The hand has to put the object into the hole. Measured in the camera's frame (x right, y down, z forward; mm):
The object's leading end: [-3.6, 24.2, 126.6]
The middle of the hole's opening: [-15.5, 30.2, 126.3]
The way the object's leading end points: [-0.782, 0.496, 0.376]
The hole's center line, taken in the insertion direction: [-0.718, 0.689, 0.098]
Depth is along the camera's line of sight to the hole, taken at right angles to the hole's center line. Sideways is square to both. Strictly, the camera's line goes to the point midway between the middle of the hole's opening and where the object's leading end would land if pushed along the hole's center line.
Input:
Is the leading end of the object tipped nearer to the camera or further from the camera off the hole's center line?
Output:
Further

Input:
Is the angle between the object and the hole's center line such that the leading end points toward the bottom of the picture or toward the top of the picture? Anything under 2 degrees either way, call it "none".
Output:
Up

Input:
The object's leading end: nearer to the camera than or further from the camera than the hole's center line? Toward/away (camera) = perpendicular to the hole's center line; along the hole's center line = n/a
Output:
Further

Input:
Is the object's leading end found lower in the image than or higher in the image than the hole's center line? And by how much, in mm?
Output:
4 mm lower
